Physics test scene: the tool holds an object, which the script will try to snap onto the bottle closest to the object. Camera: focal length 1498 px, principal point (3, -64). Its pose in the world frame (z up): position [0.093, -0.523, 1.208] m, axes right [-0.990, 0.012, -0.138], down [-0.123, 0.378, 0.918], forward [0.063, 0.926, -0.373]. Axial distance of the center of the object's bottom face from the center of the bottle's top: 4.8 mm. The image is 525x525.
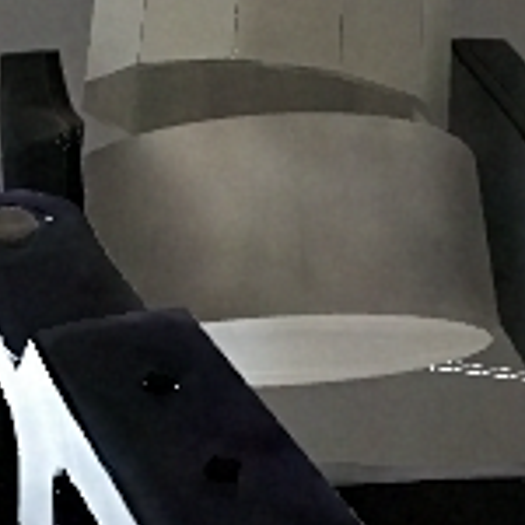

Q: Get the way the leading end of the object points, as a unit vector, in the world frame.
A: [0.17, 0.05, -0.98]
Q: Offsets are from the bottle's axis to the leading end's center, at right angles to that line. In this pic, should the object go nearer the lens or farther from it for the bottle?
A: Nearer
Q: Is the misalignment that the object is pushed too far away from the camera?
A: Yes
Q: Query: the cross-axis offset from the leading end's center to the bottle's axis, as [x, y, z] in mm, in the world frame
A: [1.3, -5.2, 0.0]
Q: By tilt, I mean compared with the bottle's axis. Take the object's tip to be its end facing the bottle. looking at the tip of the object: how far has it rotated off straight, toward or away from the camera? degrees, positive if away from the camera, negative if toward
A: +2°
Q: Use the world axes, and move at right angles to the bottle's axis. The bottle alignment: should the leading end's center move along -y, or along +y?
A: -y
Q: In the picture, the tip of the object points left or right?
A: left
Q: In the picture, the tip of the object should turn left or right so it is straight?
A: right
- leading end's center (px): (259, 177)
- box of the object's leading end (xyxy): [53, 111, 473, 228]
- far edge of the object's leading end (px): (256, 227)
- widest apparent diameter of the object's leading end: 420 px
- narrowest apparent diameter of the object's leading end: 113 px
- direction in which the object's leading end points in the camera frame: [-0.03, -0.90, 0.43]
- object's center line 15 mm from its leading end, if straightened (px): (249, 319)
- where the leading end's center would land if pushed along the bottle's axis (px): (263, 134)
